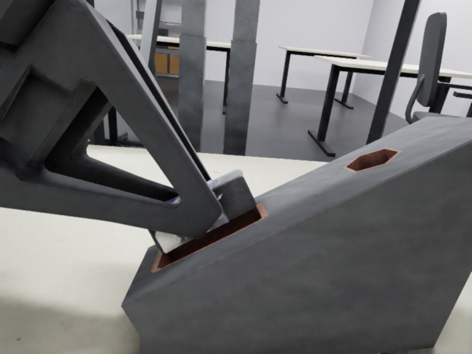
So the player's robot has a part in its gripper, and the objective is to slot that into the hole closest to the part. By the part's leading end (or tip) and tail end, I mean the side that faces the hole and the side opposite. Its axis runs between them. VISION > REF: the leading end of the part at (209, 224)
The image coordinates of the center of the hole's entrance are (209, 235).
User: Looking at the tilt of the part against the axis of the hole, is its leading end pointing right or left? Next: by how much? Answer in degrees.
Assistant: 0°
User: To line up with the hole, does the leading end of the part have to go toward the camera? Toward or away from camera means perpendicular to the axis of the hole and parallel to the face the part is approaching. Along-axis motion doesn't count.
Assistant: Yes
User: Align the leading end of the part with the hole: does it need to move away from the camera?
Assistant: No
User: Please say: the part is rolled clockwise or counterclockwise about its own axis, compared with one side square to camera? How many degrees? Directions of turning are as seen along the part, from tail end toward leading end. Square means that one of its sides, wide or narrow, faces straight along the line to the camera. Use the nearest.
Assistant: Clockwise, 8°
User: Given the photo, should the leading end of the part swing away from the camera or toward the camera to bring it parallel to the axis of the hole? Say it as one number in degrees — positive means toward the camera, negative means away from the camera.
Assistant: 0
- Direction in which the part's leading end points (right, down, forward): [0.42, 0.88, 0.21]
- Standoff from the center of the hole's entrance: 1.8 mm
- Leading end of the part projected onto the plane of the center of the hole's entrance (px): (211, 228)
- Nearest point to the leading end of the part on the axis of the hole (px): (207, 231)
